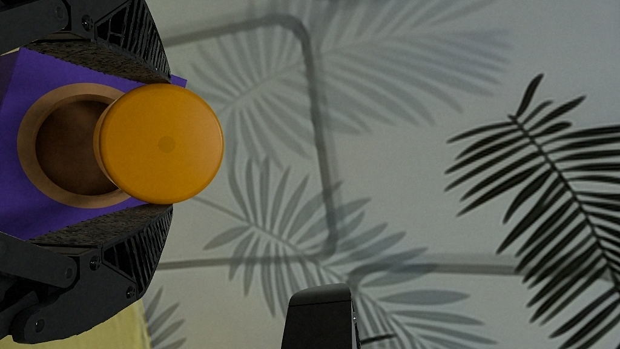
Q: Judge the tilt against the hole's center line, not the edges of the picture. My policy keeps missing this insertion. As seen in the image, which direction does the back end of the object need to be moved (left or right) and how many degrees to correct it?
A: Left, 2.4 degrees
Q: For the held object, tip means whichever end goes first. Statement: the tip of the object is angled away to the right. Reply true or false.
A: false
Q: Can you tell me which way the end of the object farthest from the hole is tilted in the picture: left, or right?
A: Right
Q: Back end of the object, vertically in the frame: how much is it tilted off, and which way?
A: 4.3°, down
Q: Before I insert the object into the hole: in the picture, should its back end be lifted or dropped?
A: Lifted
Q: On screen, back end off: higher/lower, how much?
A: Lower, 4.3°
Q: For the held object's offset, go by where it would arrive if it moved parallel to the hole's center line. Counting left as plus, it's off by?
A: -26 mm
